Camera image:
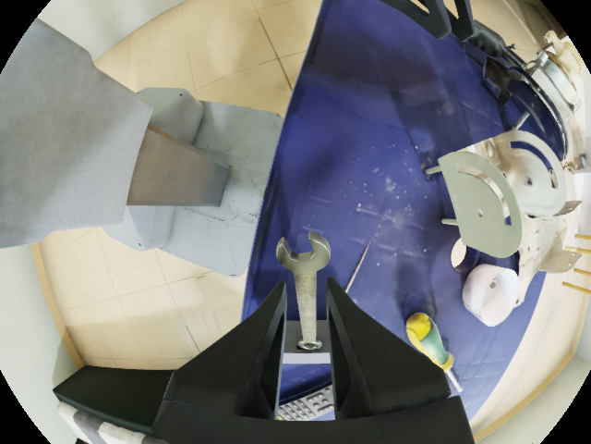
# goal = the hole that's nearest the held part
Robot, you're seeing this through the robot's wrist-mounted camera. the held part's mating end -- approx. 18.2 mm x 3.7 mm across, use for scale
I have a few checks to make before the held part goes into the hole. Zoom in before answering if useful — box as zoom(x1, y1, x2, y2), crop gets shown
zoom(260, 290, 360, 390)
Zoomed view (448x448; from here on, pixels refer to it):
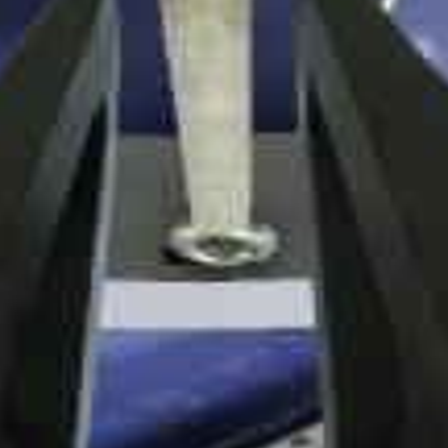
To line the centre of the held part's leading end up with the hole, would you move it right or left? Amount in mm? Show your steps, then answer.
Leading end at [223, 257], hole at [213, 254]
Gap along the axis ≈ 2.4 mm
Pushed straight in, it lands at [223, 264]
Its miss has a component of 10.2 px right
Scale that way ≈ 5.52 px/mm
Offset = 10.2 / 5.52 = 1.8 mm
So: Left, 1.8 mm
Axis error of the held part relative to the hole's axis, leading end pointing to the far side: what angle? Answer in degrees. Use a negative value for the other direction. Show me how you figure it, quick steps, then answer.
Leading end at [223, 257]
50 mm back along its center line: [215, 141]
If it were straight, that would be at [218, 92]
The difference has a component of 45.5 px to the near side
At about 5.5 px/mm, that's 45.5 / 5.5 = 8.3 mm
Its tail end leans asin(8.3 / 50) = 10° that way, so its leading end points to the far side
So: +10
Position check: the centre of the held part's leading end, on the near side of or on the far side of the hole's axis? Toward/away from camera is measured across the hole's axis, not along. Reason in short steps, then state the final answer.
Leading end at [223, 257], hole at [213, 254]
Gap along the axis ≈ 2.4 mm
Pushed straight in, it lands at [223, 264]
Its miss has a component of 9.9 px to the near side
Scale that way ≈ 4.58 px/mm
Offset = 9.9 / 4.58 = 2.2 mm
So: Near side
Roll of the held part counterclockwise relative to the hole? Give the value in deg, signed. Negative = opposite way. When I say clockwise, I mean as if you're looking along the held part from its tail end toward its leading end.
-2
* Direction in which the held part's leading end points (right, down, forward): [0.08, 0.78, 0.62]
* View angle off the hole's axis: 29°
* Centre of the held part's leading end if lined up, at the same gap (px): [213, 248]
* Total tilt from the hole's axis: 10°
